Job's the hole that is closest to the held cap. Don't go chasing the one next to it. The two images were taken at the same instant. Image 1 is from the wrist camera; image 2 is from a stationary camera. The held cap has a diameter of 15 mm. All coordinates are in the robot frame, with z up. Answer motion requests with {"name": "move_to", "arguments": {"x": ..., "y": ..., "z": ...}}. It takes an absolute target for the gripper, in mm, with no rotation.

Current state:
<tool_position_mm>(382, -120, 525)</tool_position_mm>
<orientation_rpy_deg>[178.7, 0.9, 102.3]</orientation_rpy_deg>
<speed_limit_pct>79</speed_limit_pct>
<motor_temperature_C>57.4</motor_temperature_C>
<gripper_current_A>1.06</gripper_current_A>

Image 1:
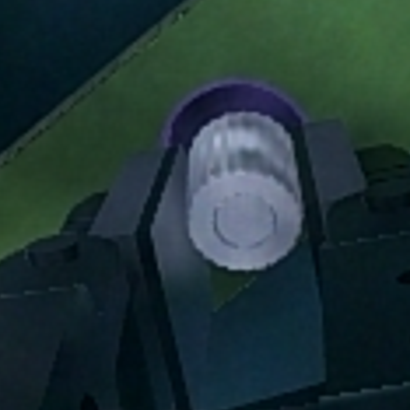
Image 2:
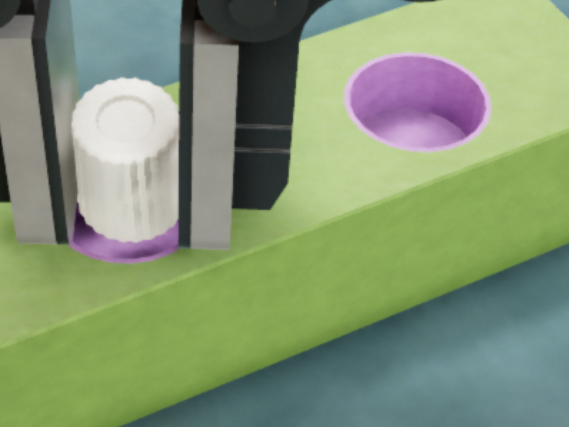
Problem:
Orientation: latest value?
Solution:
[178.7, 0.9, 102.3]
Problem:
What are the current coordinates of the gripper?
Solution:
(382, -120, 525)
